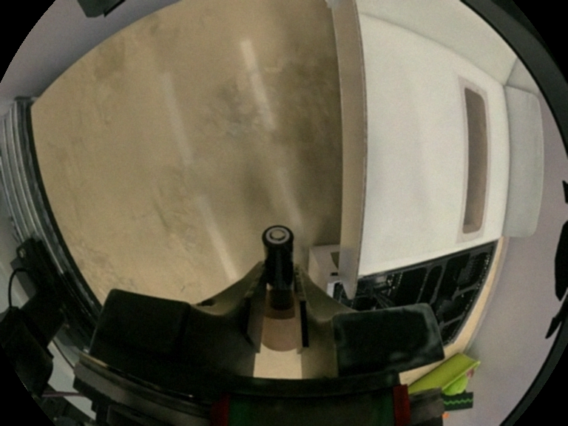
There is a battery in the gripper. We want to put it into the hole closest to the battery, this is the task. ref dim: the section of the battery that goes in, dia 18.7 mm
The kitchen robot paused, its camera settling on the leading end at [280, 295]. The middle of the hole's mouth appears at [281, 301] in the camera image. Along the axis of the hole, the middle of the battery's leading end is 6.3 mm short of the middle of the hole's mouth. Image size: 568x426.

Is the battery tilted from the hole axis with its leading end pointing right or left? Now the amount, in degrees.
1 degree right
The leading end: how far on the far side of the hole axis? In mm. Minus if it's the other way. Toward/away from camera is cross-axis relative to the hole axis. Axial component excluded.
1
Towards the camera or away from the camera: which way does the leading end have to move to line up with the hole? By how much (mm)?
1 mm towards
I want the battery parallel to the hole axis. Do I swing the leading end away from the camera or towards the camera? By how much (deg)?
21 degrees towards
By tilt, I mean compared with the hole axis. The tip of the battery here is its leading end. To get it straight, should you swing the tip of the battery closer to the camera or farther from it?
closer
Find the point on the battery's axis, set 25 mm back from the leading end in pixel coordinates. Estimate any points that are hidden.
[279, 276]
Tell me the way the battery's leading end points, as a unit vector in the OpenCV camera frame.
[0.01, 0.79, 0.61]
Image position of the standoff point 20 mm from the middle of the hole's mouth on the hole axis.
[280, 281]
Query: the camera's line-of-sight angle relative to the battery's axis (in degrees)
31
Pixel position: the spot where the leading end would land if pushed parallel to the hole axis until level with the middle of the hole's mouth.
[280, 301]
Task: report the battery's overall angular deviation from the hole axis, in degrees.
21
